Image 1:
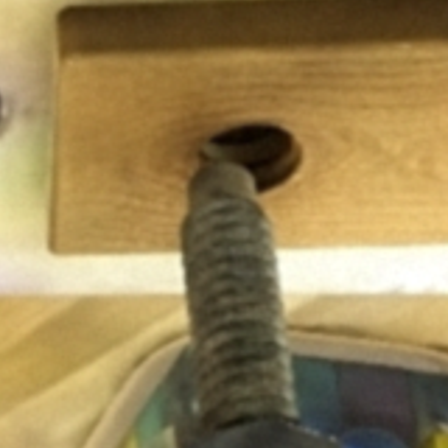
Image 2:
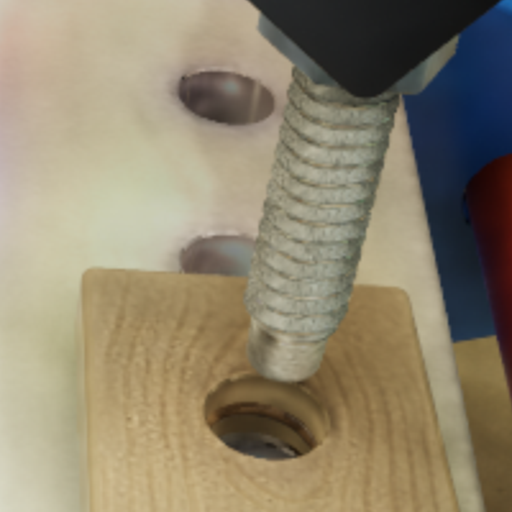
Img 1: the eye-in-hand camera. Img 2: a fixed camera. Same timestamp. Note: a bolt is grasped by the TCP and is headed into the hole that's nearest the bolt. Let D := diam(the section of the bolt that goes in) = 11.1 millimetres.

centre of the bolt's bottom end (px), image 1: (219, 181)
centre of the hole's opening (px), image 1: (247, 161)
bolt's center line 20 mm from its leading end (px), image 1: (234, 308)
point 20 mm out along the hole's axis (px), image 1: (266, 286)
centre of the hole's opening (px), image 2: (266, 415)
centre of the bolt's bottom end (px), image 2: (282, 361)
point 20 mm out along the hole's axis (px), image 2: (296, 274)
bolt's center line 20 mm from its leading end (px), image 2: (315, 216)
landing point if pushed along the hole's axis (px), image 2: (275, 390)
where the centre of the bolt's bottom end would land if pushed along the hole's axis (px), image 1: (215, 155)
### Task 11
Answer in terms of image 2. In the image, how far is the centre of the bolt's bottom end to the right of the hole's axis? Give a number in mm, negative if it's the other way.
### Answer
0.4
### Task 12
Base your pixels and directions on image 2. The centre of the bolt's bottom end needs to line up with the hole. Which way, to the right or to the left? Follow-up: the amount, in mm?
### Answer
0.4 mm left
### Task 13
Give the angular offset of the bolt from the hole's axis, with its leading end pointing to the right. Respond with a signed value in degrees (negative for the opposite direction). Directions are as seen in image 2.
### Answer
-1
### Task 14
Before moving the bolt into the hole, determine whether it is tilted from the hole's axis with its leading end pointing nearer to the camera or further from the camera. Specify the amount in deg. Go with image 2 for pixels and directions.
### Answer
1 degree nearer
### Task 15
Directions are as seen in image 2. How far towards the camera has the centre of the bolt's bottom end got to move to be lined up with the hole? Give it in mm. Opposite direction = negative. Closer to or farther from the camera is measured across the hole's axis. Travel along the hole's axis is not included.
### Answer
4.5
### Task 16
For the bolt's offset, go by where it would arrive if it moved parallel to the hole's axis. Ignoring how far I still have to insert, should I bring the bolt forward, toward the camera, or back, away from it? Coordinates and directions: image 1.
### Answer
I should bring it back.
